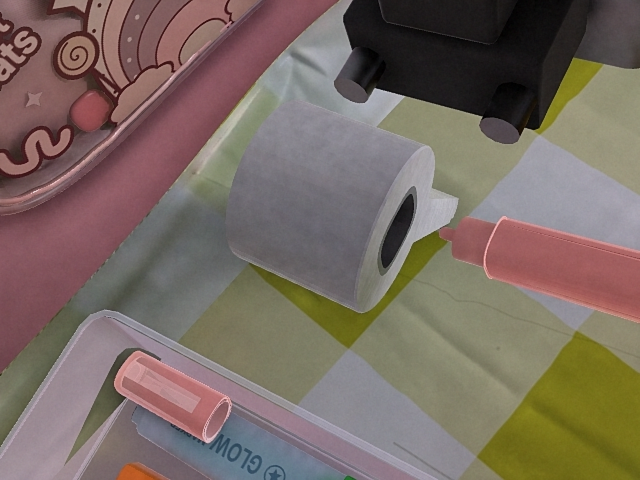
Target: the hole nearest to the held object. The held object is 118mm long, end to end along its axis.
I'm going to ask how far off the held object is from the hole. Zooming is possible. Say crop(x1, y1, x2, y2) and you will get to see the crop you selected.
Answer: crop(310, 60, 640, 390)
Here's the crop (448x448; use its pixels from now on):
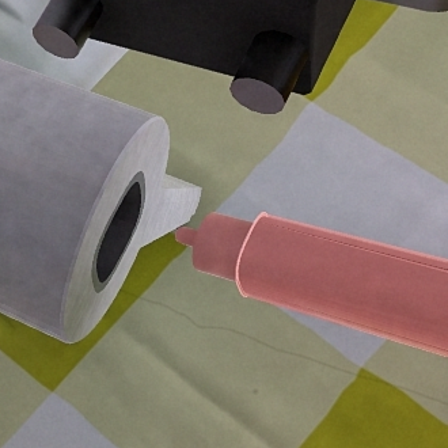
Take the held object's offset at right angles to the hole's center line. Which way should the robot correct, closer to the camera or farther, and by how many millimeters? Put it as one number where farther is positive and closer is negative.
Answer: +2.8 mm
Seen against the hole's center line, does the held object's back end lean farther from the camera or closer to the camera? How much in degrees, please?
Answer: Closer, 14°
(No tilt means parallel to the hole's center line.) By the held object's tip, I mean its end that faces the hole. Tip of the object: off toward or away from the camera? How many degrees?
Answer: Away, 14°
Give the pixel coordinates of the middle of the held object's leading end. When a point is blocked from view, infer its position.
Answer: [176, 233]
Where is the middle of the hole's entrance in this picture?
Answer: [119, 233]
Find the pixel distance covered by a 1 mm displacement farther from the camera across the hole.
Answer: 1.2
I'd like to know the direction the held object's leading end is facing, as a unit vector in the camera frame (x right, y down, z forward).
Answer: [-0.80, -0.25, 0.55]
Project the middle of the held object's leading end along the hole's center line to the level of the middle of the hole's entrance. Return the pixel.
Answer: [124, 212]
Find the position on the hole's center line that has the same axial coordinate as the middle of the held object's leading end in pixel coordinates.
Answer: [170, 253]
